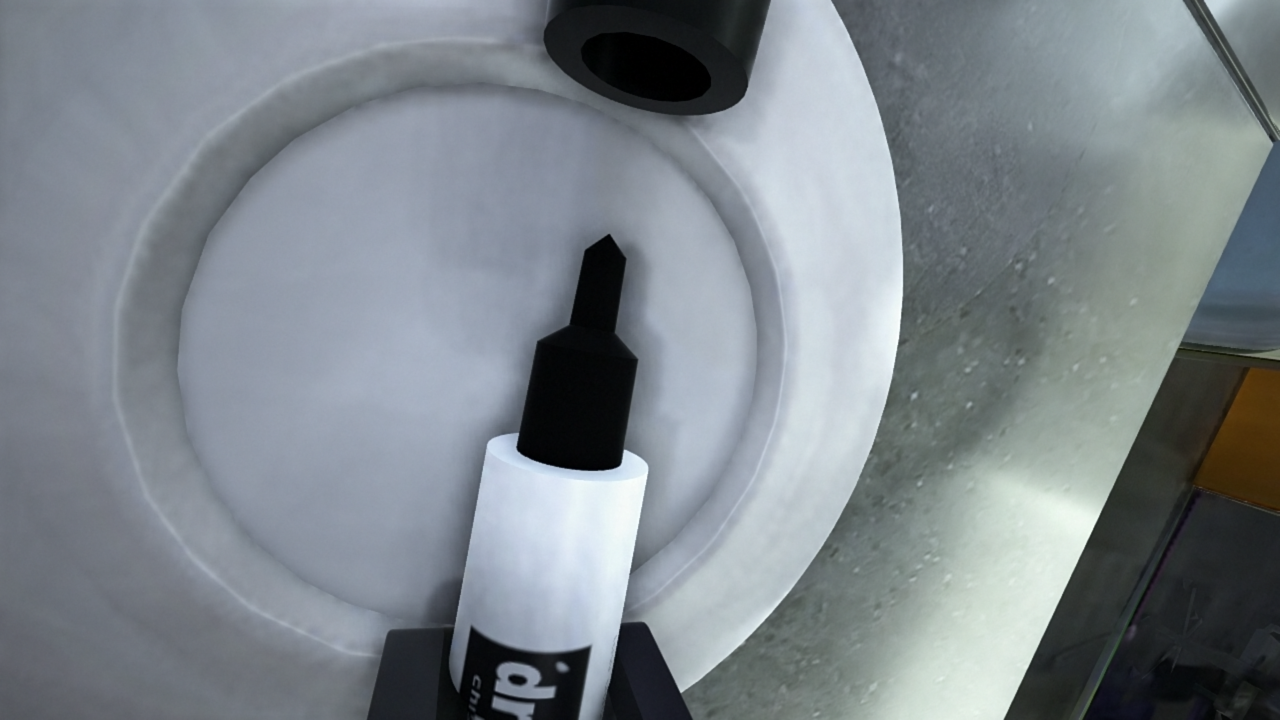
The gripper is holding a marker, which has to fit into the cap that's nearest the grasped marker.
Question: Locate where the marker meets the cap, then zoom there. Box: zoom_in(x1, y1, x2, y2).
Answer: zoom_in(280, 0, 990, 710)
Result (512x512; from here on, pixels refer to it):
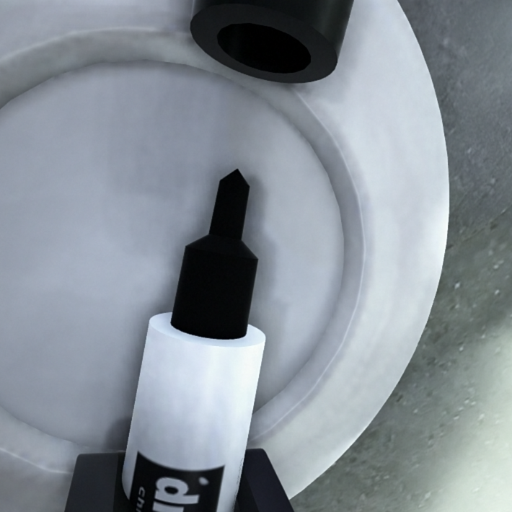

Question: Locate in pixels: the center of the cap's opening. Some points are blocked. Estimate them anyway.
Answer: [263, 51]

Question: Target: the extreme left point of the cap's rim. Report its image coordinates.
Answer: [216, 38]

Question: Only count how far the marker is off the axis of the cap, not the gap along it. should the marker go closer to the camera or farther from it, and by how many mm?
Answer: closer to the camera, 4.4 mm

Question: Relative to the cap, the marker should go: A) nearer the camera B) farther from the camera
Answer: A

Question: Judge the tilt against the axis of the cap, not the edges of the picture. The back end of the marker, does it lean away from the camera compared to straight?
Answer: No

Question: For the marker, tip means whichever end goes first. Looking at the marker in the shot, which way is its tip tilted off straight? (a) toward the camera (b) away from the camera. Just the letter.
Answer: b

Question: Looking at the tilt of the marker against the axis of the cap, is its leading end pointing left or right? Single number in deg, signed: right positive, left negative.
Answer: -1

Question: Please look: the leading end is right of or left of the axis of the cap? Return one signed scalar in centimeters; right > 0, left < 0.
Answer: -0.04

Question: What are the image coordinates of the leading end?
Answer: [237, 168]

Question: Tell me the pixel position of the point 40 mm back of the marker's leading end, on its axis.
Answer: [184, 465]

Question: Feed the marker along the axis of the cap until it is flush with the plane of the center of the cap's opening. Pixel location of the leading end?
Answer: [257, 66]

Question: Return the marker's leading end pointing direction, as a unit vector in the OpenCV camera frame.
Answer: [0.18, -0.98, -0.04]

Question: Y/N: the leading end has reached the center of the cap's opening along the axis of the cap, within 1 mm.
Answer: No
